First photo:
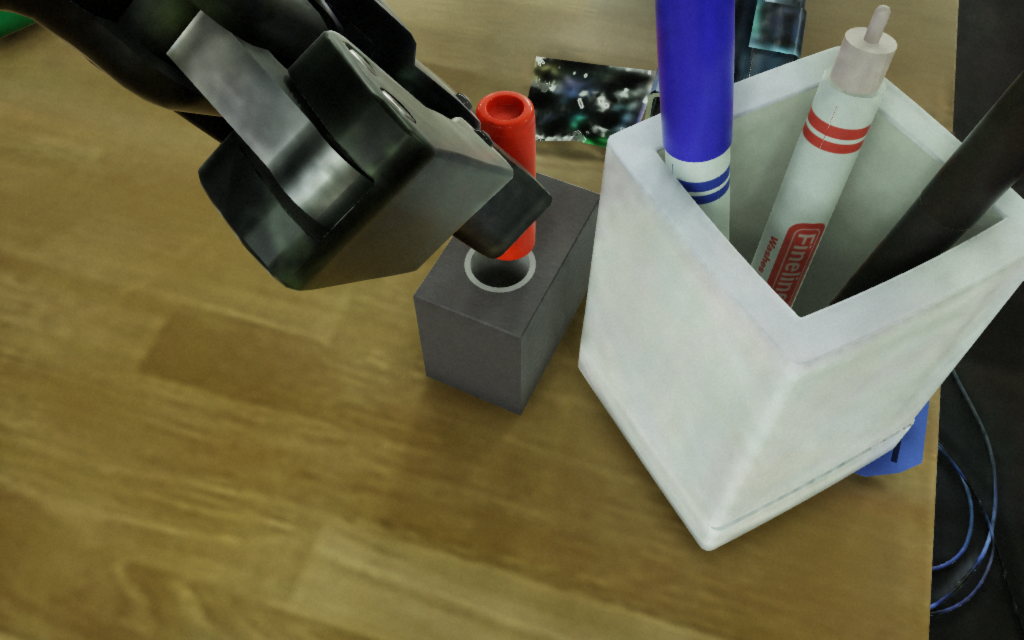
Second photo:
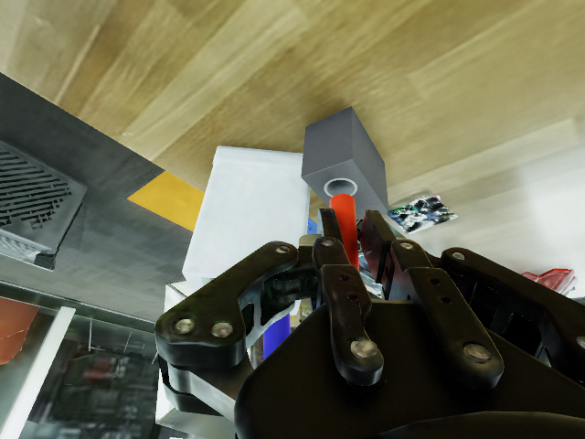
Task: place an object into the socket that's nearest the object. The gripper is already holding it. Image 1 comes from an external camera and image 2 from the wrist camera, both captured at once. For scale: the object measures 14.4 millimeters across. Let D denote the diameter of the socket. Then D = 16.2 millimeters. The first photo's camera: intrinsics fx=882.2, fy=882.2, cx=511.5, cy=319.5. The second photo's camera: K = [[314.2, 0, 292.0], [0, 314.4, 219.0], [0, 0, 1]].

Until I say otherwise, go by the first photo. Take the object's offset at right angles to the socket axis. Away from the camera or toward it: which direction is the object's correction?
Toward the camera.
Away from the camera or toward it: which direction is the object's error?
Away from the camera.
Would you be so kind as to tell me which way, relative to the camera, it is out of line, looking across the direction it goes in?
Away from the camera
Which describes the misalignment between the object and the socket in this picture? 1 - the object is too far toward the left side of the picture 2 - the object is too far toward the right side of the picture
2
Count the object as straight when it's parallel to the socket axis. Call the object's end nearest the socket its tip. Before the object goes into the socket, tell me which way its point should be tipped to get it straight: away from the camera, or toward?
Away
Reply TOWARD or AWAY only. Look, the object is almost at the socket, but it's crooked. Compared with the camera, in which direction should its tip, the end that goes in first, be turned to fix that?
AWAY
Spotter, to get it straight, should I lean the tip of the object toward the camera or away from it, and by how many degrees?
Away from the camera, 3°
